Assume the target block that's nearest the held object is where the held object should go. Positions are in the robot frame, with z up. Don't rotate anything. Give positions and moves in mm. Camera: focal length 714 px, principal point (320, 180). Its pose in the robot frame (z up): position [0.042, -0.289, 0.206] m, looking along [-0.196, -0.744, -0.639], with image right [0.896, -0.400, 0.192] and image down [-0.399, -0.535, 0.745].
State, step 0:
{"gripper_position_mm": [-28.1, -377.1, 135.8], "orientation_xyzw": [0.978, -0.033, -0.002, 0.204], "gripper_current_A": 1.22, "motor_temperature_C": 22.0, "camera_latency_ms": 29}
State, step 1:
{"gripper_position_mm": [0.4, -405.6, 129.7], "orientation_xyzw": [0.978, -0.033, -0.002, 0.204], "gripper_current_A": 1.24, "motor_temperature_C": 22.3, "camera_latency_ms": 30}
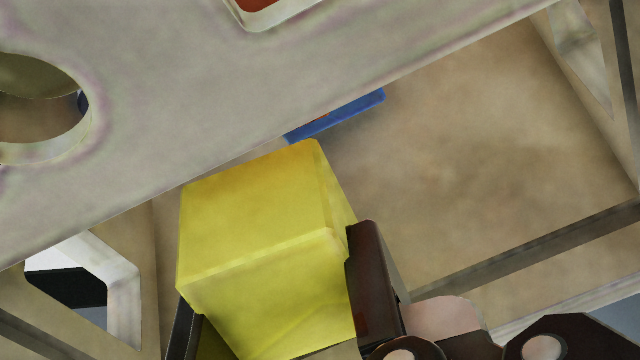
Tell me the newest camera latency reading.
30 ms
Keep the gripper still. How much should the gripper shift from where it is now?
[0.0, 0.0, 0.0]
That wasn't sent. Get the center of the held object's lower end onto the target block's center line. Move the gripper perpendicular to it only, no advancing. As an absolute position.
[14.7, -412.6, 129.7]
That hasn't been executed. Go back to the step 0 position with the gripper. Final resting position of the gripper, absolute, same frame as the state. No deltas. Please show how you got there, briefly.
Now at [0.4, -405.6, 129.7]
Move by [-28.5, 28.5, 6.1]
x: 0.4 - 28.5 = -28.1
y: -405.6 + 28.5 = -377.1
z: 129.7 + 6.1 = 135.8
=> [-28.1, -377.1, 135.8]
